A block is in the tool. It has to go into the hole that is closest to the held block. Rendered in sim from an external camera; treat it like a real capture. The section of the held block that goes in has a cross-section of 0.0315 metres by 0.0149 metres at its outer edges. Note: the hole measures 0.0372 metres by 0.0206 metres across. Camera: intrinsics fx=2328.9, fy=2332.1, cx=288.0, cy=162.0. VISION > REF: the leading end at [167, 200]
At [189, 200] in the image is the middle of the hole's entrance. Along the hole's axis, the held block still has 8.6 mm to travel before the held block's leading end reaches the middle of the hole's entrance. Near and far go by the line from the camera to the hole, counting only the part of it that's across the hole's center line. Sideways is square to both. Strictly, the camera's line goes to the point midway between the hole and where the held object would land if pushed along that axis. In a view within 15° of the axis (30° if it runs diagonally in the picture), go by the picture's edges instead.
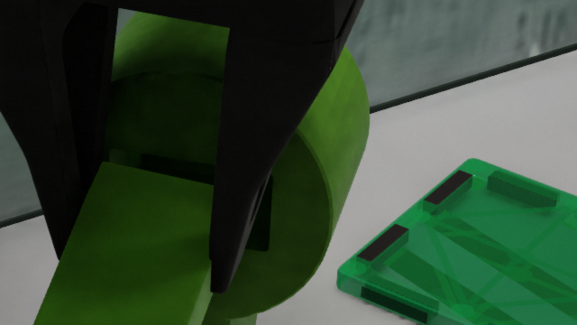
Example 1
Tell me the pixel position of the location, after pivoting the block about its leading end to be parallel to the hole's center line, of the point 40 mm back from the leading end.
[115, 303]
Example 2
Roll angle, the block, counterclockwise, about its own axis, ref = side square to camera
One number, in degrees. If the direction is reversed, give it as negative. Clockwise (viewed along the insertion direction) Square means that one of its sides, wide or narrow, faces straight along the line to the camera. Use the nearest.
+16
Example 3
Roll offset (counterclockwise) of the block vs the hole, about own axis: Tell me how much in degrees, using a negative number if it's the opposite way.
-3
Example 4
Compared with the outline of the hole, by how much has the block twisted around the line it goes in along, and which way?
Clockwise, 3°.
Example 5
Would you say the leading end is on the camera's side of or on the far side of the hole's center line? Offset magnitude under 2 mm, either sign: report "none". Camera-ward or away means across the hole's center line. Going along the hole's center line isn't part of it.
Camera's side
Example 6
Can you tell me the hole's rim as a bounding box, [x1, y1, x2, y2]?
[108, 147, 273, 252]
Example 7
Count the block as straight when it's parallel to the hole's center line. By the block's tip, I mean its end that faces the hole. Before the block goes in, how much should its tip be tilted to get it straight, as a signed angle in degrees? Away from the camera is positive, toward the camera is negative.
+5°
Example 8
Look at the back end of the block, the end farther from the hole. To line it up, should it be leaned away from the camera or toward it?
Toward it
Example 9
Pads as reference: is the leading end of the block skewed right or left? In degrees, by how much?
Right, 1 degree
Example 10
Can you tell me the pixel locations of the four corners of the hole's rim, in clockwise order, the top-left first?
[109, 147], [273, 174], [268, 252], [108, 225]
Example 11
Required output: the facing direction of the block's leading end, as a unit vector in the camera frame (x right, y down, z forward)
[0.23, -0.57, 0.79]
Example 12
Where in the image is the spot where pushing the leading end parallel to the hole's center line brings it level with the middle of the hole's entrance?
[177, 180]
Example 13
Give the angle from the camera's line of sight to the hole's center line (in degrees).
35 degrees
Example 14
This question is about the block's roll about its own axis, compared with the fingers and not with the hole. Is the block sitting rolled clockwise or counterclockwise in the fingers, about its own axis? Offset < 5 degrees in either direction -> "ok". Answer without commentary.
ok
